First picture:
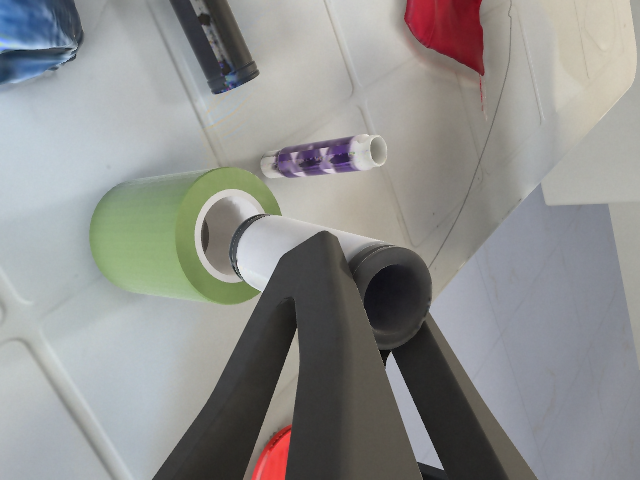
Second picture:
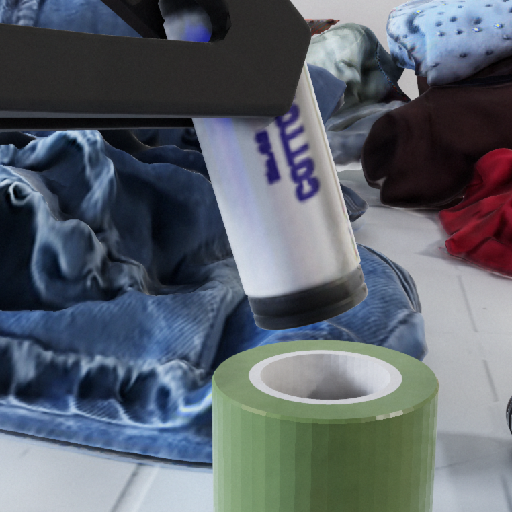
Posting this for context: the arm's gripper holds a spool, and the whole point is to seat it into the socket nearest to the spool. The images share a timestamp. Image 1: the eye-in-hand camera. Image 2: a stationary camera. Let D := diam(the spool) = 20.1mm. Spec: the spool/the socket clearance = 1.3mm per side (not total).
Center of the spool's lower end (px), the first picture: (262, 249)
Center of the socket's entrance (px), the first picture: (234, 235)
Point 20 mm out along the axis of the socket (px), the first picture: (281, 235)
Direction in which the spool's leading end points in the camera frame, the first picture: [-0.52, -0.15, 0.84]
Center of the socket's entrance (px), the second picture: (325, 375)
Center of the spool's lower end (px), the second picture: (311, 308)
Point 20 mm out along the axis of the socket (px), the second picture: (327, 264)
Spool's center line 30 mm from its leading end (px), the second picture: (262, 136)
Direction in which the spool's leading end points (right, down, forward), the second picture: [0.27, 0.94, 0.21]
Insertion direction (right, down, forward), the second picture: [-0.01, 0.97, 0.24]
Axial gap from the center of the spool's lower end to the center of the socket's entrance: 13.0 mm
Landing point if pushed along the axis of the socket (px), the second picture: (310, 380)
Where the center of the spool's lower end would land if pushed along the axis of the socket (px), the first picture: (232, 249)

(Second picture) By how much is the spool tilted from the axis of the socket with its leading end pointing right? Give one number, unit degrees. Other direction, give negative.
17

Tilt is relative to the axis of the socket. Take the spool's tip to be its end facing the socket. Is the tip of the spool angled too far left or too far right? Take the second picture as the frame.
Too far right

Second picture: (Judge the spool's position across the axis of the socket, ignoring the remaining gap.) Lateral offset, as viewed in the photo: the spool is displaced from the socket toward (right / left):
Left

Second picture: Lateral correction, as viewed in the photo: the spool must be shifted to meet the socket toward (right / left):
Right

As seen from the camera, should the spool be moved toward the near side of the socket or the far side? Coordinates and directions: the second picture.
far

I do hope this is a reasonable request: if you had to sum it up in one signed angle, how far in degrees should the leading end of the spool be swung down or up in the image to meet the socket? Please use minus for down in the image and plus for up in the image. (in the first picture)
-8°

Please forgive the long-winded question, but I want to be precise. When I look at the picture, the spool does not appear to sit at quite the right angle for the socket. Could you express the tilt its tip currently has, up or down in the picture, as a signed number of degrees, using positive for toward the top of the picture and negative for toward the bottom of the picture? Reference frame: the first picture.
+8°
